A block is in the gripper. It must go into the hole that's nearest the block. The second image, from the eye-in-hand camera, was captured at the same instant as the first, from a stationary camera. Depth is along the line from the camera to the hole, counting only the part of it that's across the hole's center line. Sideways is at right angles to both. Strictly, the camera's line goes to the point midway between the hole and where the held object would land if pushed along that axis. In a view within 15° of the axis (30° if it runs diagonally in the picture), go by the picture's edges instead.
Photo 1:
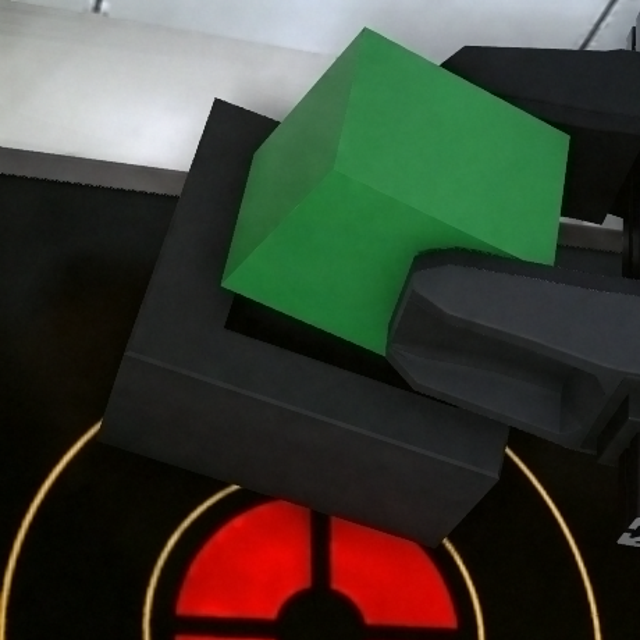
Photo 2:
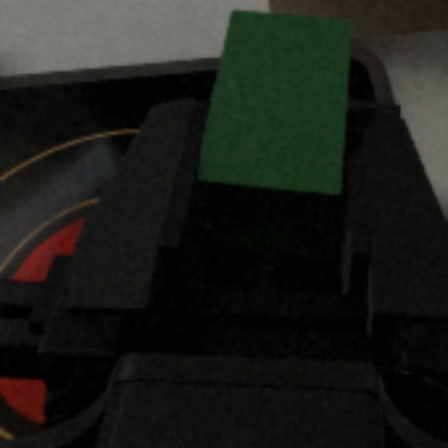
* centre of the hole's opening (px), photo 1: [363, 293]
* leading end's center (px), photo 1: [338, 263]
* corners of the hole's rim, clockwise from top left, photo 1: [271, 180], [491, 261], [458, 408], [223, 328]
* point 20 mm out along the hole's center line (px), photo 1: [398, 234]
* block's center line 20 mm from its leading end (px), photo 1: [397, 208]
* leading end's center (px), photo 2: [285, 169]
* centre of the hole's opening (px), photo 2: [278, 203]
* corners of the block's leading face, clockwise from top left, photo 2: [243, 93], [345, 102], [334, 259], [215, 246]
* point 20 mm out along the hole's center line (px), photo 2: [275, 151]
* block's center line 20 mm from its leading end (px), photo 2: [283, 133]
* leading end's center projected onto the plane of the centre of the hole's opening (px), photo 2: [285, 181]
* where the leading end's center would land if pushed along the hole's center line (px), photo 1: [331, 277]
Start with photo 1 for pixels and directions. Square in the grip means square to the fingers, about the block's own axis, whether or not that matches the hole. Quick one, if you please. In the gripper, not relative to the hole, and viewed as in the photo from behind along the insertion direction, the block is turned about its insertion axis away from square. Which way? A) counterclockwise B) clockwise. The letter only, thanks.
B
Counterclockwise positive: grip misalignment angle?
-4°
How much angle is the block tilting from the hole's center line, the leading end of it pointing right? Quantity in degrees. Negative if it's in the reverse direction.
-12
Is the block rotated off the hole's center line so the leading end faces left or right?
left
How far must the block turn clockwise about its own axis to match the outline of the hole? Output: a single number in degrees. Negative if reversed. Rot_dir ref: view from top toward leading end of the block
+3
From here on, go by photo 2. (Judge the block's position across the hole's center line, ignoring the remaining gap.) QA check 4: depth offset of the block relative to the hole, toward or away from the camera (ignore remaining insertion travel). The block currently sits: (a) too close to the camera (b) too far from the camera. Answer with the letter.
b
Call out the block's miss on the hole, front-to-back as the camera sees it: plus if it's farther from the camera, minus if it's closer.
+6 mm
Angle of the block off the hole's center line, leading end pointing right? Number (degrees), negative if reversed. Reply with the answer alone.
+1
